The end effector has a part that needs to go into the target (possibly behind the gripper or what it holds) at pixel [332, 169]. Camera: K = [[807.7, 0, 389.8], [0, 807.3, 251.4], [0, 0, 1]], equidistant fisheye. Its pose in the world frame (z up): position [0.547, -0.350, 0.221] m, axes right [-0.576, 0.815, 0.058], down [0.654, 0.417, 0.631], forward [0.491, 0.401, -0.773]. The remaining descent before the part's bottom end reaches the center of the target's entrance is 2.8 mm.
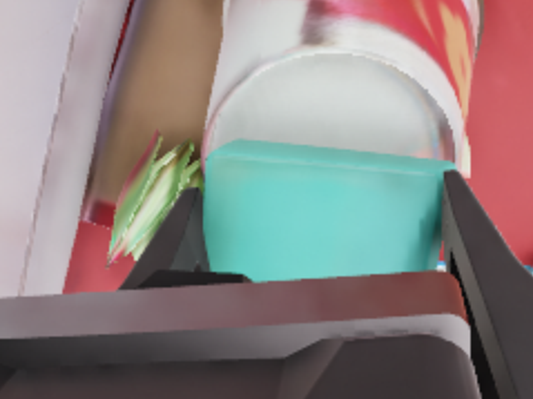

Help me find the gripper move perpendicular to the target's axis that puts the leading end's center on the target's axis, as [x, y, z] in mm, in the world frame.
[-12.3, -7.7, 0.0]

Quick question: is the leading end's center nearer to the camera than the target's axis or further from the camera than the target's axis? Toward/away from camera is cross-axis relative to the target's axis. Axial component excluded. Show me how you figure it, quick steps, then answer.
Leading end at (331, 235), target at (332, 169)
Gap along the axis ≈ 2.8 mm
Pushed straight in, it lands at (331, 227)
Its miss has a component of 57.2 px further from the camera
Scale that way ≈ 3.96 px/mm
Offset = 57.2 / 3.96 = 14.4 mm
Final answer: further

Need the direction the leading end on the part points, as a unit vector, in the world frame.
[0.10, 0.08, -0.99]

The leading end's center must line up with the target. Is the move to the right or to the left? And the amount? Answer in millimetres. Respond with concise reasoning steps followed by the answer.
Leading end at (331, 235), target at (332, 169)
Gap along the axis ≈ 2.8 mm
Pushed straight in, it lands at (331, 227)
Its miss has a component of 1.0 px to the left
Scale that way ≈ 4.86 px/mm
Offset = 1.0 / 4.86 = 0.2 mm
Final answer: right, 0.2 mm

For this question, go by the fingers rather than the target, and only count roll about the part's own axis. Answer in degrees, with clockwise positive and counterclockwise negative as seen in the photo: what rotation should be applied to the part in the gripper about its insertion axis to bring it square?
-11°

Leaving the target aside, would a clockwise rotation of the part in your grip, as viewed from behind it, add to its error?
Yes

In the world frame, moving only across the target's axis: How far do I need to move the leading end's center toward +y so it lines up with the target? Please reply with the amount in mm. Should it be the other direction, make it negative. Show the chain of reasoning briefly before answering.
Move to the right ≈ 0.2 mm, along [-0.54, 0.84, 0.00]
Move further from the camera ≈ -14.4 mm, along [0.84, 0.54, 0.00]
y: 0.2 × 0.84 + -14.4 × 0.54 = -7.6 mm
Final answer: -7.6

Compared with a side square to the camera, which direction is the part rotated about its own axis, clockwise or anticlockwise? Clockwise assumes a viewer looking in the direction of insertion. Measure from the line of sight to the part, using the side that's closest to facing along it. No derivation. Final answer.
clockwise

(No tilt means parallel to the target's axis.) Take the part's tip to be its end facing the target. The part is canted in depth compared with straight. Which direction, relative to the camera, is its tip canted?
Away from the camera

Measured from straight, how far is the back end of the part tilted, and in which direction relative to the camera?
7°, toward the camera

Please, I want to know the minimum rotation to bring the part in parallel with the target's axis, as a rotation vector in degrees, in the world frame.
[-5, 5, 0]
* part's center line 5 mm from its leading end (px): (331, 247)
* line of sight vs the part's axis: 31°
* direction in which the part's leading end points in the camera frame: [-0.05, -0.53, 0.85]
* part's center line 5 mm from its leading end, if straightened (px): (331, 250)
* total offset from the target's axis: 14.5 mm
